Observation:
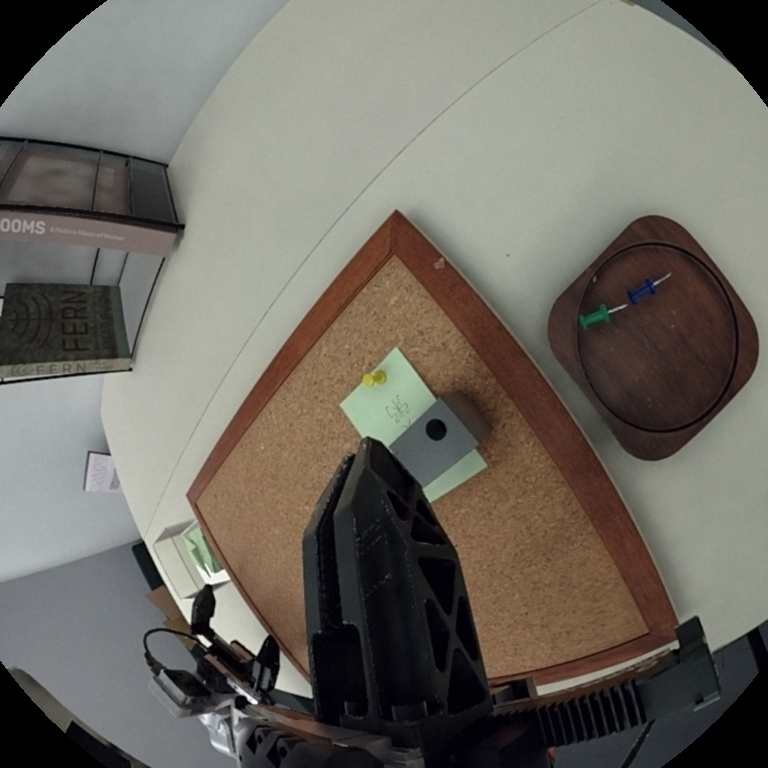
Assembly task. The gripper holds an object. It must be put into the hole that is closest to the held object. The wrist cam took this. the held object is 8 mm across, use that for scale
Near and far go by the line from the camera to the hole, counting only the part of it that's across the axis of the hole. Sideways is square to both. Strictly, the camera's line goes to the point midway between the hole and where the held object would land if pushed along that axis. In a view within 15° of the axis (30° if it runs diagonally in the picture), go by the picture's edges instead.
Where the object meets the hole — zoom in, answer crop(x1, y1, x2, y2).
crop(380, 370, 480, 470)
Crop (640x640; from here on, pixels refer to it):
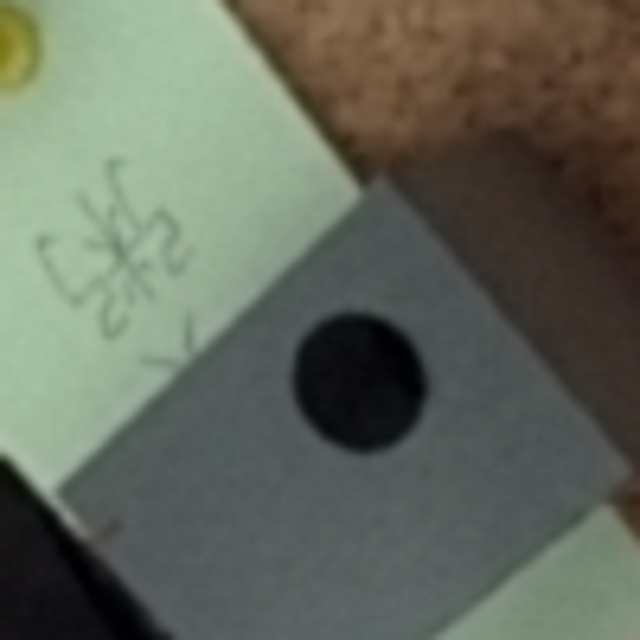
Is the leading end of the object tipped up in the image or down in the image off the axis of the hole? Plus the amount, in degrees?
Can't tell exactly from this view: somewhere between 10° up and 18° down. I'd look again from closer, or from another side.
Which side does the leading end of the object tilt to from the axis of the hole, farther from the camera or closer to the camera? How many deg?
Can't tell exactly from this view: somewhere between 25° closer and 3° farther. I'd look again from closer, or from another side.
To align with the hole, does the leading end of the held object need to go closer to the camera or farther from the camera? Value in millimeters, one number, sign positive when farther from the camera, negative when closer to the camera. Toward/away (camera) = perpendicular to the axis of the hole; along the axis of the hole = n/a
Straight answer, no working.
-2.2
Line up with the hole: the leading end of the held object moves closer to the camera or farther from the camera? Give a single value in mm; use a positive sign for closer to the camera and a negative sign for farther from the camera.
2.2
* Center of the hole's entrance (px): (358, 382)
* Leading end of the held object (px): (123, 522)
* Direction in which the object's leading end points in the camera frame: [0.52, -0.12, 0.84]
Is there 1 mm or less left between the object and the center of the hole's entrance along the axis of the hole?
No
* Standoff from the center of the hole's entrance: 28.6 mm
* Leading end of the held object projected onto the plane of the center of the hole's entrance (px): (332, 400)
